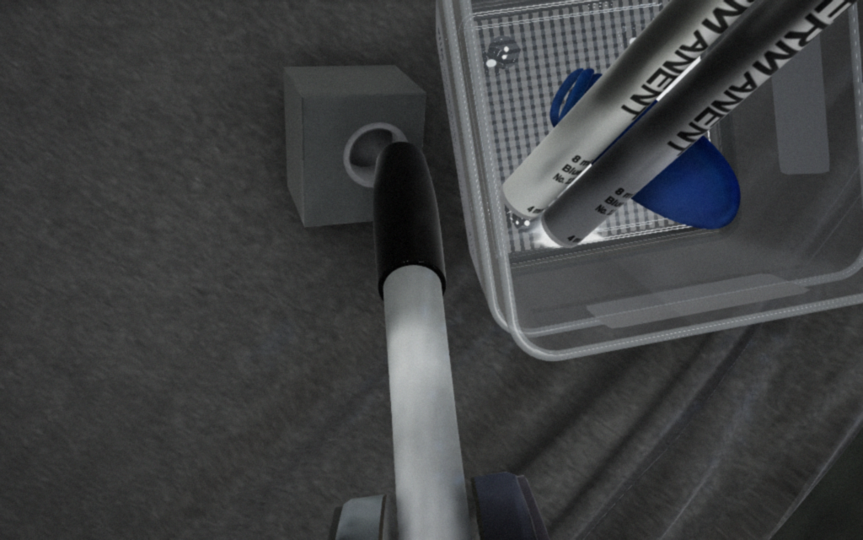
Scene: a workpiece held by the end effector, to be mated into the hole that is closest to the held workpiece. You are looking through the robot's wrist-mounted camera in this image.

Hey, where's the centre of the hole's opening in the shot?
(377, 155)
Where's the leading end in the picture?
(400, 161)
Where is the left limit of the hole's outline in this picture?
(349, 159)
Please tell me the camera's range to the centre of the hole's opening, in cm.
20.0 cm
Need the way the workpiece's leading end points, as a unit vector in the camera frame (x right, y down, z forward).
[-0.08, -0.62, 0.78]
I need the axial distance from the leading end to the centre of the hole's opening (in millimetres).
12.7 mm
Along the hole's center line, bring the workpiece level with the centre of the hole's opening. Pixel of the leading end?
(387, 144)
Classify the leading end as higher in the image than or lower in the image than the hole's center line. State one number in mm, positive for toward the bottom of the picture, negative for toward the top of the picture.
-2.8
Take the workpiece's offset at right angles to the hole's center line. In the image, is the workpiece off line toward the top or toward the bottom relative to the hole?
Toward the top
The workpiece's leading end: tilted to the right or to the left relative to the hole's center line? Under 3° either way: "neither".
Right
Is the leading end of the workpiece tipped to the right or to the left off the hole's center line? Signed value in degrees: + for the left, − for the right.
-14
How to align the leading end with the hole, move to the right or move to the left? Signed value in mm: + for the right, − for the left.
-3.1
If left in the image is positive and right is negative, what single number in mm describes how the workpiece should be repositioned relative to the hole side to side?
+3.1 mm
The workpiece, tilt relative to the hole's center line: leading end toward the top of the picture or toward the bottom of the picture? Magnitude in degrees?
Up, 7°
